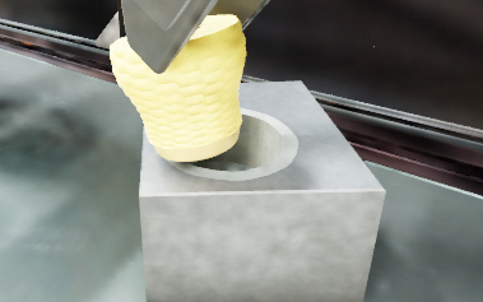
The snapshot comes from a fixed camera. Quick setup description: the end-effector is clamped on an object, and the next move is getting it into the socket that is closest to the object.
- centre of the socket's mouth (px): (223, 137)
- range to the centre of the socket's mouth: 14.4 cm
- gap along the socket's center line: 4 mm
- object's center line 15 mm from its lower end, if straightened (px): (197, 98)
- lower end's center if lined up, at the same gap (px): (224, 127)
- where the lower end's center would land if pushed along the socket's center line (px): (197, 154)
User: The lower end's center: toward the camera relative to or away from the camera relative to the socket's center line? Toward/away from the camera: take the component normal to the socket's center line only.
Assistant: toward
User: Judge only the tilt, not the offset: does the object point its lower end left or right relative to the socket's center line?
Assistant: right
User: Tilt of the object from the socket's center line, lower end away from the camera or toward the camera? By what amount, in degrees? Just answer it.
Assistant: toward, 6.2 degrees
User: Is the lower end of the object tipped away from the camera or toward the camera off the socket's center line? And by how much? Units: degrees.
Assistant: toward, 6.2 degrees
